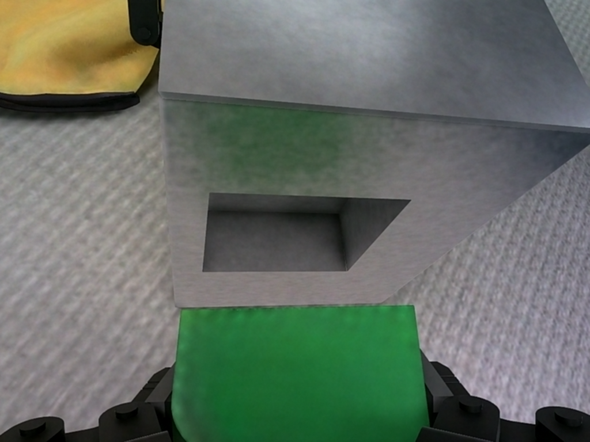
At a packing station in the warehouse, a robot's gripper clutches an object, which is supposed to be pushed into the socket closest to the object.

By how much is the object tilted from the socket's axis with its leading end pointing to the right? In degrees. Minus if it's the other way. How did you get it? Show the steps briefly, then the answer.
Leading end at (300, 331)
30 mm back along its center line: (301, 431)
If it were straight, that would be at (309, 431)
The difference has a component of 7.5 px to the left
At about 3.31 px/mm, that's 7.5 / 3.31 = 2.3 mm
Its rear end leans asin(2.3 / 30) = 4° that way, so its leading end points to the right
Answer: 4
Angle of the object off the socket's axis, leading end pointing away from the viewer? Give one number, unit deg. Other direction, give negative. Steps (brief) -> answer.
If it were straight, the object would be seen about 78° from end-on
It's seen about 78° from end-on
Its rear end leans 78 - 78 = 0°
Answer: 0
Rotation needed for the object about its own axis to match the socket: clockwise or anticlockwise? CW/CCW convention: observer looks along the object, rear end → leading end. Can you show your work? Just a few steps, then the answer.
Across its leading end, its midline runs from (206, 333) to (394, 329)
Matched to the socket, that would run from (204, 327) to (388, 334)
So it's rolled about 15° anticlockwise
Answer: clockwise
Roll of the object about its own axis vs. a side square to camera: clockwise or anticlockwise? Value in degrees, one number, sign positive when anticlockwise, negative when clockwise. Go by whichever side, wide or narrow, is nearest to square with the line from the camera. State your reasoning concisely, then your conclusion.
Across its leading end, its midline runs from (206, 333) to (394, 329)
Square to the camera, that would run from (206, 332) to (394, 330)
So it's rolled about 2° anticlockwise
Answer: 2
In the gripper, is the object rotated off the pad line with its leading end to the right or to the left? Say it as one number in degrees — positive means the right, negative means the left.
0
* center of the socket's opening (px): (293, 240)
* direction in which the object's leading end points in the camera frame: [-0.01, -0.90, 0.43]
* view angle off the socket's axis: 66°
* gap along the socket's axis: 32.9 mm
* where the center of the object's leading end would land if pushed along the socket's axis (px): (292, 241)
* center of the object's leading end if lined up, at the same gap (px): (301, 330)
